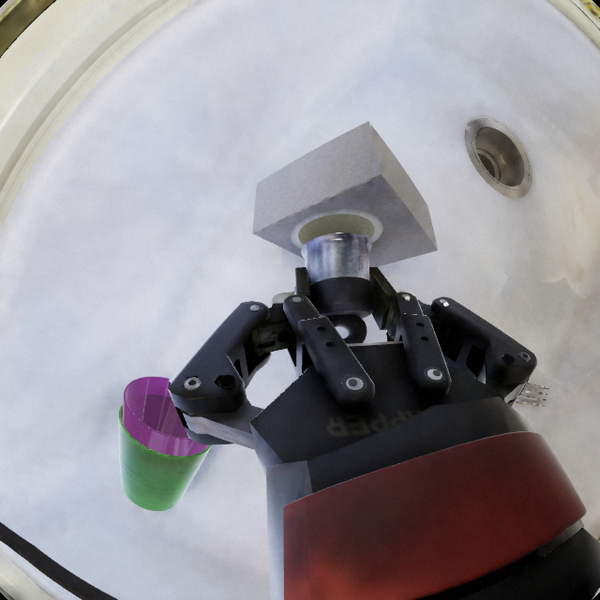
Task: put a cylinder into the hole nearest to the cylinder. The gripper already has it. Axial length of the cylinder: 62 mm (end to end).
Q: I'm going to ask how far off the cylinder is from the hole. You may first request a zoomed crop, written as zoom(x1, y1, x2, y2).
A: zoom(250, 150, 470, 370)
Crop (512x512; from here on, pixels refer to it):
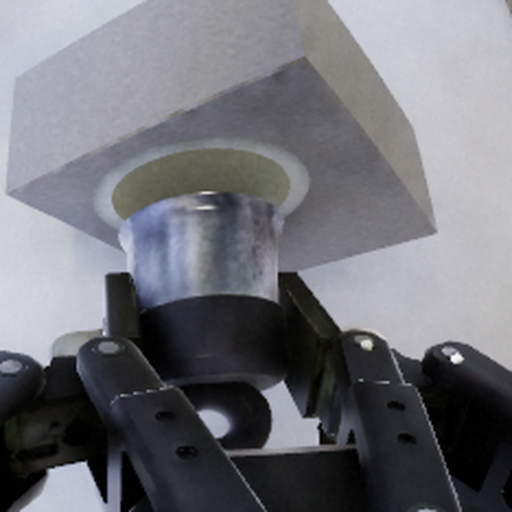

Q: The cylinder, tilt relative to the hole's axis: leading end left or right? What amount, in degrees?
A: 0 degrees

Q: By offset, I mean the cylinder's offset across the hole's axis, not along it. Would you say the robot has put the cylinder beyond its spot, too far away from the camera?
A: Yes

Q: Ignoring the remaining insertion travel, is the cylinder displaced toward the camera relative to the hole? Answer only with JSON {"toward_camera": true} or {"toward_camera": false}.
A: {"toward_camera": false}
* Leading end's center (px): (201, 231)
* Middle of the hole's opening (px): (201, 196)
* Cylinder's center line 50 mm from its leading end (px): (211, 423)
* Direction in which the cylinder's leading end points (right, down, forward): [-0.01, -0.96, 0.29]
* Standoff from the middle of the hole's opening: 3.0 mm
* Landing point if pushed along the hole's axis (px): (200, 220)
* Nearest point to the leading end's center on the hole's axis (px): (201, 207)
